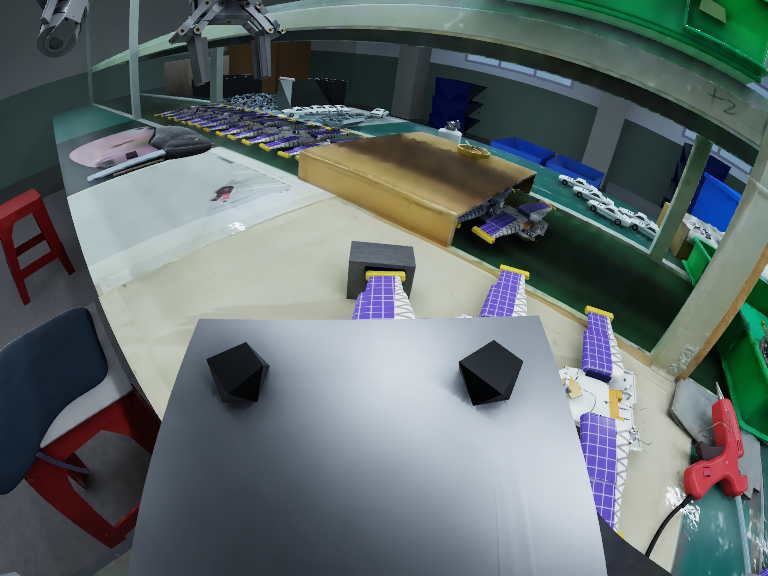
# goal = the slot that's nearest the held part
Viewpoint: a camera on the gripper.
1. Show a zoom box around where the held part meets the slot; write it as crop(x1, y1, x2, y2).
crop(330, 260, 450, 380)
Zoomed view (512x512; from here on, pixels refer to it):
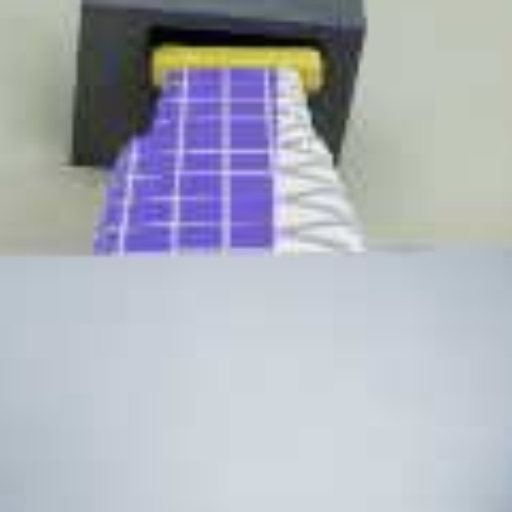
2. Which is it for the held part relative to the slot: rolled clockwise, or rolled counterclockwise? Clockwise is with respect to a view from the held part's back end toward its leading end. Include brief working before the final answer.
Across its leading end, its midline runs from (154, 59) to (318, 63)
Matched to the slot, that would run from (155, 52) to (318, 69)
So it's rolled about 5° counterclockwise
So: counterclockwise
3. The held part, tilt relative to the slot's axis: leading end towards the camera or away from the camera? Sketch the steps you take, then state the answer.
If it were straight, the held part would be seen about 35° from end-on
It's seen about 22° from end-on
Its back end leans 35 - 22 = 13° towards the camera, so its leading end points away from the camera
So: away
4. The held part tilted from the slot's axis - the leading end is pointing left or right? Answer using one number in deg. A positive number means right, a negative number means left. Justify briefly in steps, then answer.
Leading end at (236, 61)
50 mm back along its center line: (238, 148)
If it were straight, that would be at (239, 193)
The difference has a component of 0.3 px left
At about 4.62 px/mm, that's 0.3 / 4.62 = 0.1 mm
Its back end leans asin(0.1 / 50) = 0° that way
So: 0
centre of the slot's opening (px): (234, 52)
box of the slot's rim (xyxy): [144, 24, 325, 78]
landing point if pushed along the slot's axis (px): (236, 54)
